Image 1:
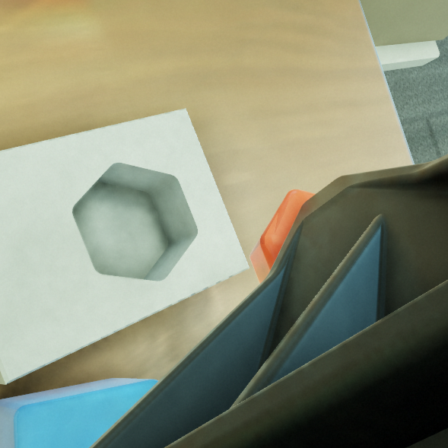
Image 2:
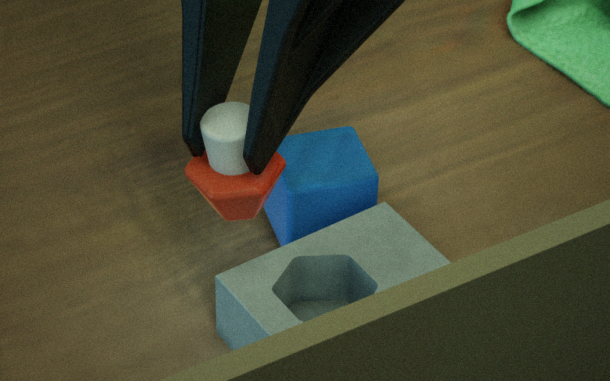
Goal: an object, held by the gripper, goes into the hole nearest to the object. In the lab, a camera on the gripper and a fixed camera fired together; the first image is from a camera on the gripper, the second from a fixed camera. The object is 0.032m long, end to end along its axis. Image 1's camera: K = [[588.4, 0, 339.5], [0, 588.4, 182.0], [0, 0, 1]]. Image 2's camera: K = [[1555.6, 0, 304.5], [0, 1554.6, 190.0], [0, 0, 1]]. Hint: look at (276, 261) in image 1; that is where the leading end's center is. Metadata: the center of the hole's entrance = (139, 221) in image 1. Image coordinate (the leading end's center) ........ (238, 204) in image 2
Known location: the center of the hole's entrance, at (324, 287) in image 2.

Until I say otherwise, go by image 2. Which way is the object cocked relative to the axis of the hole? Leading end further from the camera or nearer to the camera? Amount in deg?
2 degrees further

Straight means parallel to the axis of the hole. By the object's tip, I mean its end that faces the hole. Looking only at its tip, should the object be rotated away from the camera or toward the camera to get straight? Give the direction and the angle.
Toward the camera, 2°

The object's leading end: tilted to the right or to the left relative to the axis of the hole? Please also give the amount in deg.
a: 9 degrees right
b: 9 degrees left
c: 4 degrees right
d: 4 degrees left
c

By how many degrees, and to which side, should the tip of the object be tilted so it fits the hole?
4° to the left

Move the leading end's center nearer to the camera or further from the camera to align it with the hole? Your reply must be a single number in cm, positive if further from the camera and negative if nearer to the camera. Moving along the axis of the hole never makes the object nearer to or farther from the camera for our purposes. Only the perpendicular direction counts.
-0.80

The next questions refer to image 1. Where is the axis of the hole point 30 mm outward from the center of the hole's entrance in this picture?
(191, 194)

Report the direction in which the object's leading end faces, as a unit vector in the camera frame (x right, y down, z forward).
[-0.67, 0.24, 0.70]

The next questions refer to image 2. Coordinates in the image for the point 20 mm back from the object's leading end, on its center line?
(233, 152)

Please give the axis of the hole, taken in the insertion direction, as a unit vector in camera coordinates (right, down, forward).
[-0.02, 0.76, 0.65]

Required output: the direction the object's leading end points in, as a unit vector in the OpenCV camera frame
[0.05, 0.74, 0.67]

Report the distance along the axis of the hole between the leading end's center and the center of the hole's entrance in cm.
2.49 cm

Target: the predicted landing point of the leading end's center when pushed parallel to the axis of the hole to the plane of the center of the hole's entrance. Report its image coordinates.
(239, 267)

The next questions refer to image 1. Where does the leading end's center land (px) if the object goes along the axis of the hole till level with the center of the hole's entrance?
(225, 274)
